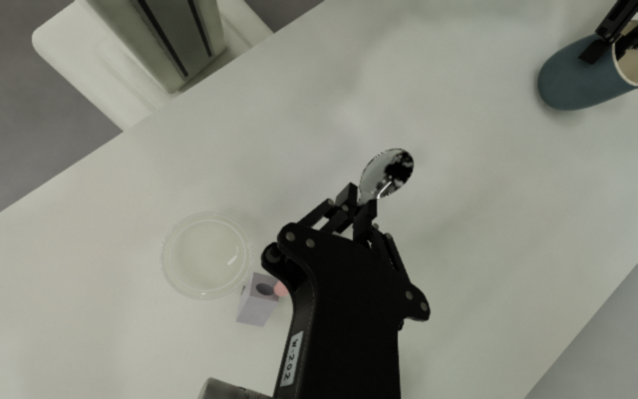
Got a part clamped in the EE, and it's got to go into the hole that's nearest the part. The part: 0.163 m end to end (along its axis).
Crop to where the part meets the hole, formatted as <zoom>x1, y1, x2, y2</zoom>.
<zoom>230, 240, 330, 340</zoom>
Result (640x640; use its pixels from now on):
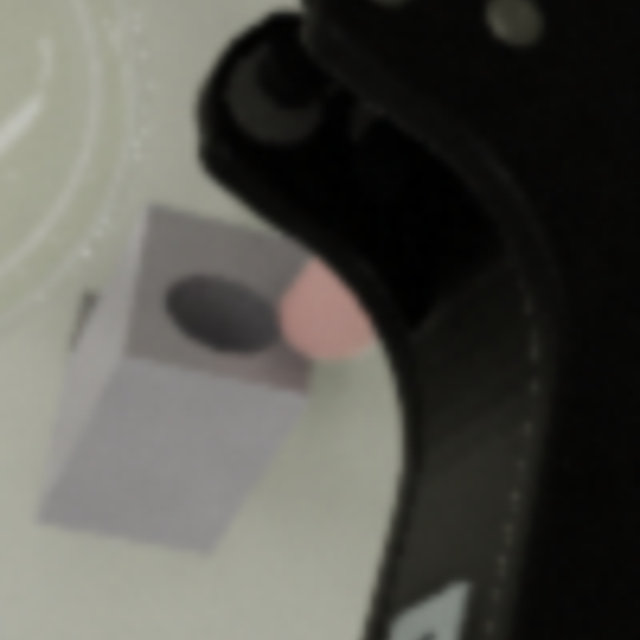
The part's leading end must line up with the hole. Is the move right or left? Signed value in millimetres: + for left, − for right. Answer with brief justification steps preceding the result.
Leading end at [308, 340], hole at [223, 314]
Gap along the axis ≈ 1.7 mm
Pushed straight in, it lands at [304, 348]
Its miss has a component of 86.6 px right
Scale that way ≈ 7.21 px/mm
Offset = 86.6 / 7.21 = 12.0 mm
So: 12.0
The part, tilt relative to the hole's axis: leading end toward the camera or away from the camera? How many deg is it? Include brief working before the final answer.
If it were straight, the part would be seen about 40° from end-on
It's seen about 38° from end-on
Its tail end leans 40 - 38 = 2° toward the camera, so its leading end points away from the camera
So: away, 2 degrees
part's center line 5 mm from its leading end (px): [325, 323]
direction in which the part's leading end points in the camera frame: [-0.53, 0.67, 0.52]
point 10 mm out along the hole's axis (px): [248, 270]
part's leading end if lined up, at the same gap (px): [227, 307]
